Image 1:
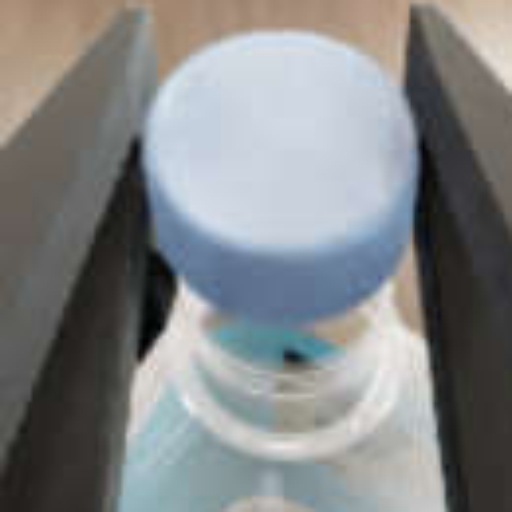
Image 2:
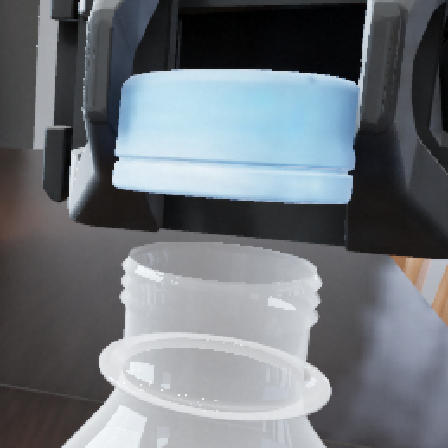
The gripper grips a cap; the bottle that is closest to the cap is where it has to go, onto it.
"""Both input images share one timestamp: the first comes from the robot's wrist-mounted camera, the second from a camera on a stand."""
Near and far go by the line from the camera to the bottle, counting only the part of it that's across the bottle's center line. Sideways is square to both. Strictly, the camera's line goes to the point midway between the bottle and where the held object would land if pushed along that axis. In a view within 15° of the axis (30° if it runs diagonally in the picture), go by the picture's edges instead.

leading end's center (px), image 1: [280, 205]
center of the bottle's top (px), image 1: [282, 270]
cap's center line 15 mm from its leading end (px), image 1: [278, 134]
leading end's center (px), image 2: [225, 194]
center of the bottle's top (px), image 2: [219, 264]
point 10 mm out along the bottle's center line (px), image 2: [225, 195]
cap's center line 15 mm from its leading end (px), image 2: [236, 85]
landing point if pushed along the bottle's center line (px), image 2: [218, 267]
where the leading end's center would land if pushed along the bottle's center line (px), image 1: [281, 254]
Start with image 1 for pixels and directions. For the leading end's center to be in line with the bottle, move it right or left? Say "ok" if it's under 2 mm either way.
ok
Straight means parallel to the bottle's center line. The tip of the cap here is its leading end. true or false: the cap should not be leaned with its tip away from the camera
true
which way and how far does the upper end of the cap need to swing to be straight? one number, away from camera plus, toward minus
+5.2°
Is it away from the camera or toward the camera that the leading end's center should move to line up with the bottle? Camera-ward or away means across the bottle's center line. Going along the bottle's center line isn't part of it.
toward
